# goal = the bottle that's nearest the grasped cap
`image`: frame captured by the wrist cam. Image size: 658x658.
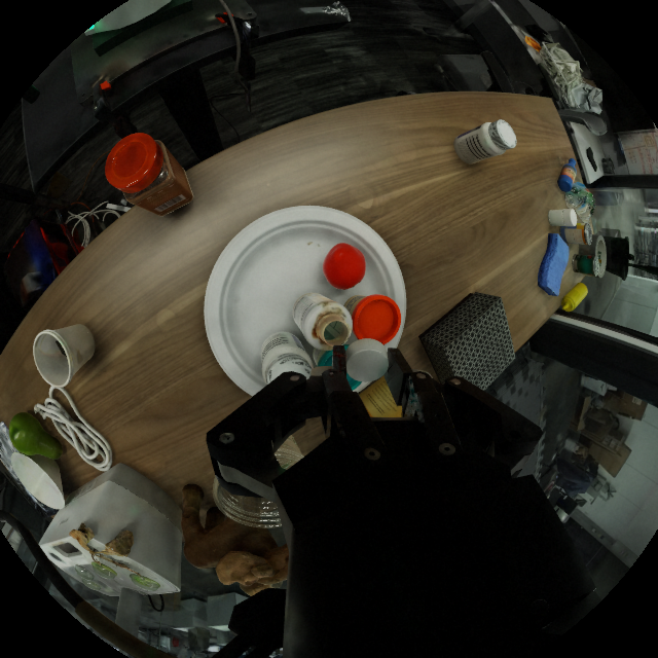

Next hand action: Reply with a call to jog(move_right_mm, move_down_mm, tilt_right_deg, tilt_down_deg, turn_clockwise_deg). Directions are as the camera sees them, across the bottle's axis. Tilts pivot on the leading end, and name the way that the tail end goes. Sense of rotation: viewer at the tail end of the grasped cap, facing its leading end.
jog(-9.0, -5.4, 15, -18, 0)
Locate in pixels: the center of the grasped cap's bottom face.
[365, 355]
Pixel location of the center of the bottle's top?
[336, 333]
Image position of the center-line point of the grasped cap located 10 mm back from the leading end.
[367, 365]
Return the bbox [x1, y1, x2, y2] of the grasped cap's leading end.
[344, 338, 386, 371]
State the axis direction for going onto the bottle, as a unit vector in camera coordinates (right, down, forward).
[-0.25, -0.24, 0.94]
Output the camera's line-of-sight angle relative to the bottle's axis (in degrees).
22.2
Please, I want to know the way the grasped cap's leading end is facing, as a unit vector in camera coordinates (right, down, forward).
[0.02, -0.54, 0.84]
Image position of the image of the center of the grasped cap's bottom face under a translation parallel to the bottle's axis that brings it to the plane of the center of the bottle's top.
[347, 339]
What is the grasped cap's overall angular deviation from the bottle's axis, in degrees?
24.0
